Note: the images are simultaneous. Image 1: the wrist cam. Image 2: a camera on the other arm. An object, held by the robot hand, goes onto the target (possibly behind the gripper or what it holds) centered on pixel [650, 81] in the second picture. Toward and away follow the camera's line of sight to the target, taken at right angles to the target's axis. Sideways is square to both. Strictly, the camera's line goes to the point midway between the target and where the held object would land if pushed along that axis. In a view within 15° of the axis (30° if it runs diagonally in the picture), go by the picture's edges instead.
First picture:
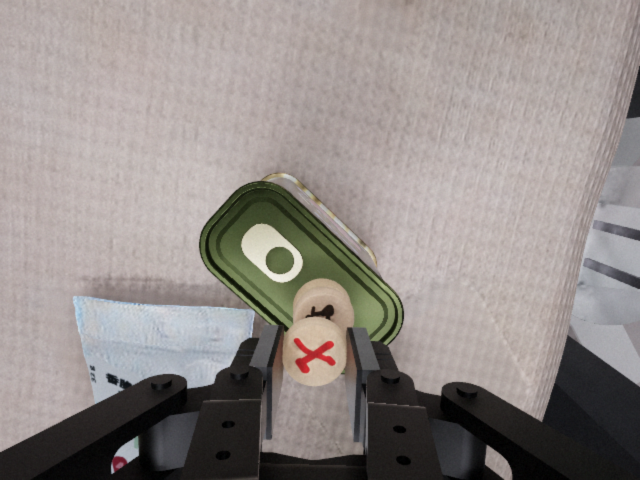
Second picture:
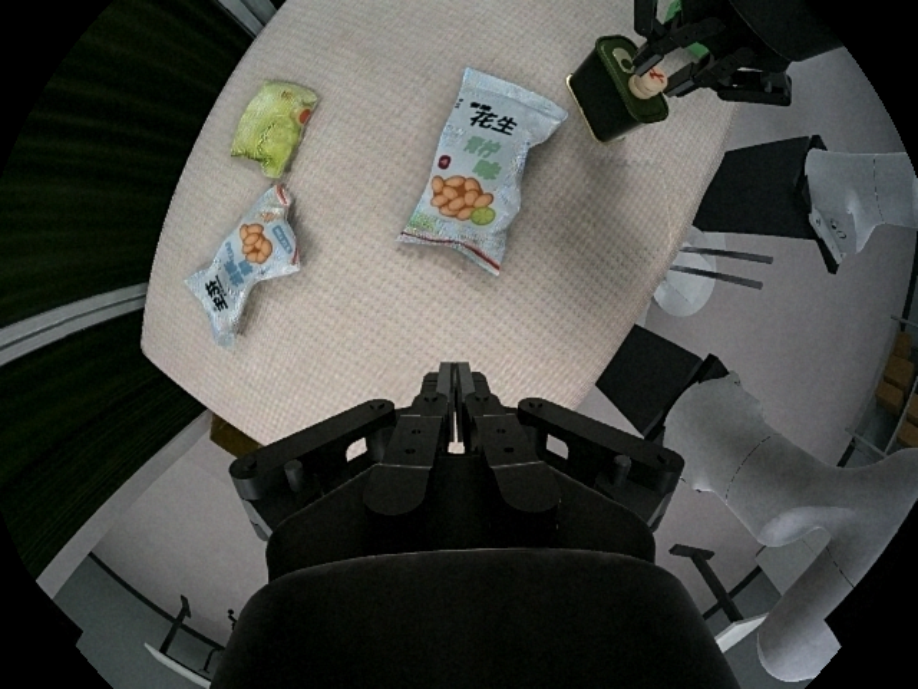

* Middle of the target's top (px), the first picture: (323, 322)
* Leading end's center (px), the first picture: (314, 345)
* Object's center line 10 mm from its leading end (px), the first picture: (314, 356)
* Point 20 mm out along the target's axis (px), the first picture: (324, 344)
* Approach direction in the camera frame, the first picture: [0.00, -0.19, 0.98]
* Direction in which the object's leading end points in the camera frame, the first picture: [0.00, -0.15, 0.99]
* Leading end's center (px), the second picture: (650, 80)
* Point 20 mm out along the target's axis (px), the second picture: (662, 72)
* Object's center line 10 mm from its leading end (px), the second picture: (656, 75)
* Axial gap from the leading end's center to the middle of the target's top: 0.008 m
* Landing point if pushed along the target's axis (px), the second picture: (645, 83)
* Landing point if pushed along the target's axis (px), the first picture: (314, 337)
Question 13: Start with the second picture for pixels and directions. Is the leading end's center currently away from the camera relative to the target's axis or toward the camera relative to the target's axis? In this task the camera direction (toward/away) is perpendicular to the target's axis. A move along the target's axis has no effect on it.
Toward
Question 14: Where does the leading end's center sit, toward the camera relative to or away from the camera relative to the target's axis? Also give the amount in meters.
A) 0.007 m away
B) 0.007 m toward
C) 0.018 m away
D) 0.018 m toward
B
